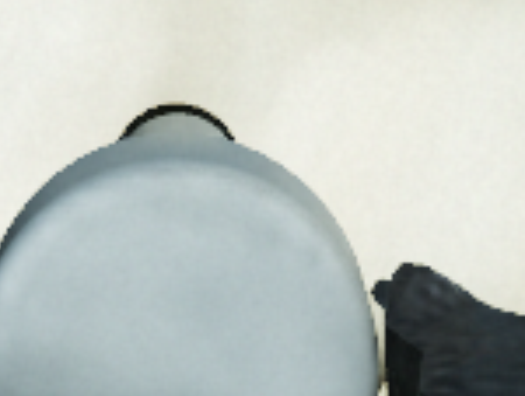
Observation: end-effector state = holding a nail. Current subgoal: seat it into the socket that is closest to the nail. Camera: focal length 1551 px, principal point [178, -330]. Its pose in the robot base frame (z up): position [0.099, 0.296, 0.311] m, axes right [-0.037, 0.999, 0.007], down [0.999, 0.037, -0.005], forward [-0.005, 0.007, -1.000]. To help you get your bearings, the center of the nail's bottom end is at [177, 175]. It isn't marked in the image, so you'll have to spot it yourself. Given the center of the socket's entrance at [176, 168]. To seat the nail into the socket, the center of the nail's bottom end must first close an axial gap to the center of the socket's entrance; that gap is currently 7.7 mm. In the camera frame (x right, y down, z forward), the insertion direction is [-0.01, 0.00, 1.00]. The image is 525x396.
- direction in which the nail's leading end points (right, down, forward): [0.00, 0.04, 1.00]

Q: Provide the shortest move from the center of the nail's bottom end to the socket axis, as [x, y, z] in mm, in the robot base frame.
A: [1.6, 0.0, 0.0]
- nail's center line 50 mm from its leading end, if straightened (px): [181, 373]

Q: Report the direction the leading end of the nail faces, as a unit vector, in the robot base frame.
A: [0.03, 0.01, -1.00]
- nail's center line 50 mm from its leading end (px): [174, 351]
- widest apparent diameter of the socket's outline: 131 px
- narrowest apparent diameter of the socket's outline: 128 px

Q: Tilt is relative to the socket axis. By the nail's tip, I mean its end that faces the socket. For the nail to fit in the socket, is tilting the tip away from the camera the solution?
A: No

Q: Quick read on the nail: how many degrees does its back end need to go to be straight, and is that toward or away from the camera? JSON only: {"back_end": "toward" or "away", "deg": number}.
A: {"back_end": "away", "deg": 2.0}
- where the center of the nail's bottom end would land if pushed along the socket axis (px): [176, 154]
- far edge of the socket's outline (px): [177, 233]

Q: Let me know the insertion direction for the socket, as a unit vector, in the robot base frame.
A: [0.00, 0.00, -1.00]

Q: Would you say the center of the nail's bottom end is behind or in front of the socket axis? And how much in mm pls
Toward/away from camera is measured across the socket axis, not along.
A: in front, 1.6 mm

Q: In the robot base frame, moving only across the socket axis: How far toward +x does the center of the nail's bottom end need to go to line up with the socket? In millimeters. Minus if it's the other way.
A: 1.6
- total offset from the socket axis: 1.6 mm
